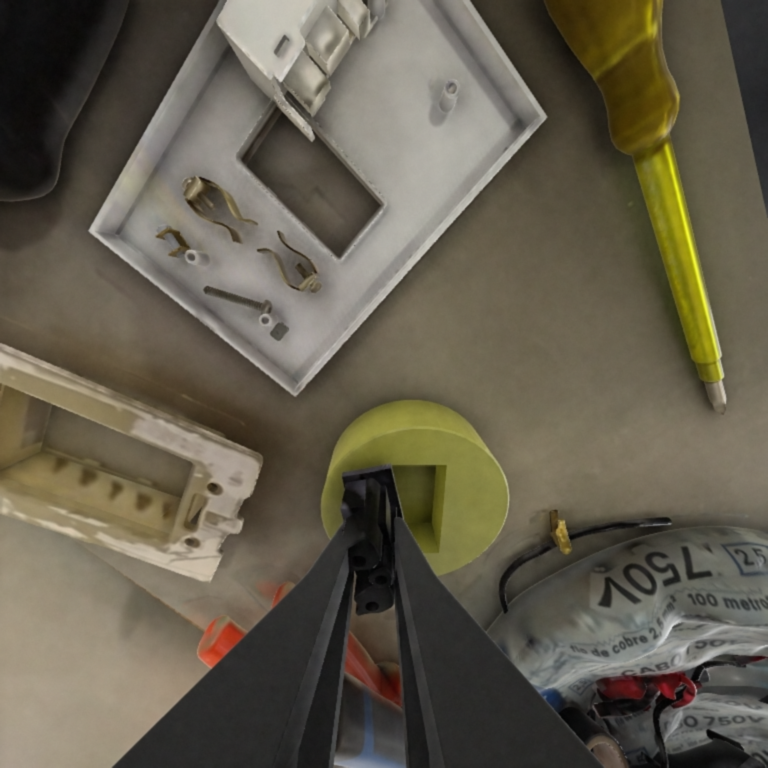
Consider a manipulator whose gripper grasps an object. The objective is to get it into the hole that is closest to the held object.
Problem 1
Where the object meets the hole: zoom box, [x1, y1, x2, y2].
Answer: [220, 410, 470, 660]
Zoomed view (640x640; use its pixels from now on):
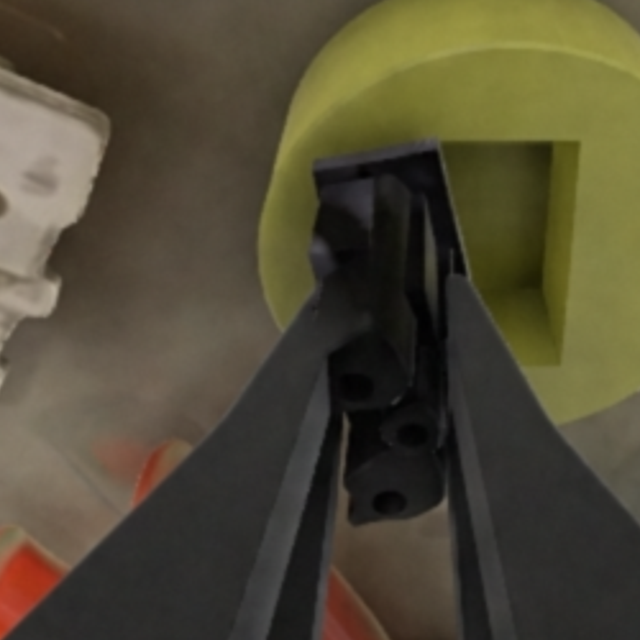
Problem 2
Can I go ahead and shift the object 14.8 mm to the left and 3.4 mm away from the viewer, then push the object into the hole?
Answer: Not yet. That move goes the wrong way. Turn the object 12 deg clockwise, as seen from its back end. Move the object 14.8 mm to the right and 3.4 mm away from the viewer. Then push it straight in.
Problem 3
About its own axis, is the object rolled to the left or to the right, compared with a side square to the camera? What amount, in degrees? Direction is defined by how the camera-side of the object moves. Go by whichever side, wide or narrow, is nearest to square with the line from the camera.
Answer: 11 deg left
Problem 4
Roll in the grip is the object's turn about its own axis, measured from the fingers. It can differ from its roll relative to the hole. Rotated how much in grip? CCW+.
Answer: +12°
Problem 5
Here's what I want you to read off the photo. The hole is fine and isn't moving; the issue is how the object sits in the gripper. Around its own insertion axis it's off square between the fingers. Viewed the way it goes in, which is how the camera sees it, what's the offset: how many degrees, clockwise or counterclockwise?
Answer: 12 degrees counterclockwise
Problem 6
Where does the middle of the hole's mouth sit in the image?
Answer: [500, 261]
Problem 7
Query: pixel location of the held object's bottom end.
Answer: [403, 257]
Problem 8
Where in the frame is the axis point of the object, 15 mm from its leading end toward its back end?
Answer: [403, 343]
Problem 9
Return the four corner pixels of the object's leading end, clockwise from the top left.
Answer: [309, 159], [439, 135], [486, 345], [371, 365]
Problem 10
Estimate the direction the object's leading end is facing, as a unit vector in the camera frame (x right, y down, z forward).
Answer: [-0.03, -0.33, 0.94]
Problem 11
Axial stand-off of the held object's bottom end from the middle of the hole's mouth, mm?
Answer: 1.1 mm
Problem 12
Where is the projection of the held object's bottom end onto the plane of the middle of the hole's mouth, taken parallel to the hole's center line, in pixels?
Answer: [403, 252]
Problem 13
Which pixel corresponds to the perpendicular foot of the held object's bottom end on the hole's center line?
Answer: [501, 266]
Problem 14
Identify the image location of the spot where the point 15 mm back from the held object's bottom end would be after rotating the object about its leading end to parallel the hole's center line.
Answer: [403, 342]
